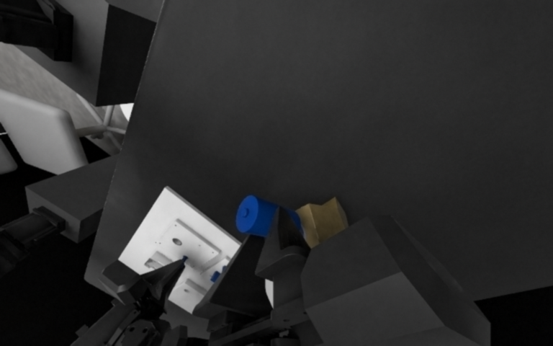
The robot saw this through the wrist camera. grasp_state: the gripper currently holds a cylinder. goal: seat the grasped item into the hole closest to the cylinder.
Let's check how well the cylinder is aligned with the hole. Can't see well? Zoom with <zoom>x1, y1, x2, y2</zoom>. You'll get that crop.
<zoom>200, 160, 330, 290</zoom>
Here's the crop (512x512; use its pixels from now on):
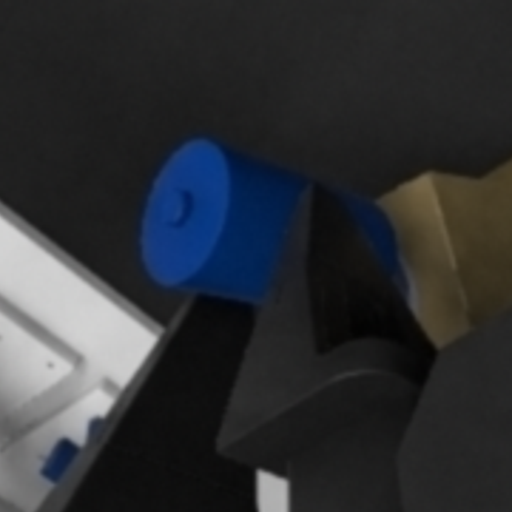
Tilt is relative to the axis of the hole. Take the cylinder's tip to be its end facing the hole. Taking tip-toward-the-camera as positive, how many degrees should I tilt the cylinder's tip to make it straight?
5.2 degrees
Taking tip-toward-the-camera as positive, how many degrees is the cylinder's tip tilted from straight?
-5.2 degrees
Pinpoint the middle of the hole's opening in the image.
(366, 303)
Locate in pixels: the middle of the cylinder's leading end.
(351, 256)
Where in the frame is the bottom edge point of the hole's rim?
(366, 371)
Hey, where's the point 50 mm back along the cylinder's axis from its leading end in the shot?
(210, 217)
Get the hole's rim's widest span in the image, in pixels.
133 px
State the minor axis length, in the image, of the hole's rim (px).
85 px
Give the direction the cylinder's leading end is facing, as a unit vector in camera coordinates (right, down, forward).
[0.71, 0.38, 0.60]
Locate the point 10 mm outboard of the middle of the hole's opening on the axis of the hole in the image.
(340, 303)
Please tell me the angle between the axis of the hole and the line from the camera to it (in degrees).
45.8°
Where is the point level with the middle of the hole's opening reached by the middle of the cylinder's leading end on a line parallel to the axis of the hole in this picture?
(372, 257)
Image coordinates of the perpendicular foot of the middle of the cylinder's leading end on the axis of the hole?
(344, 303)
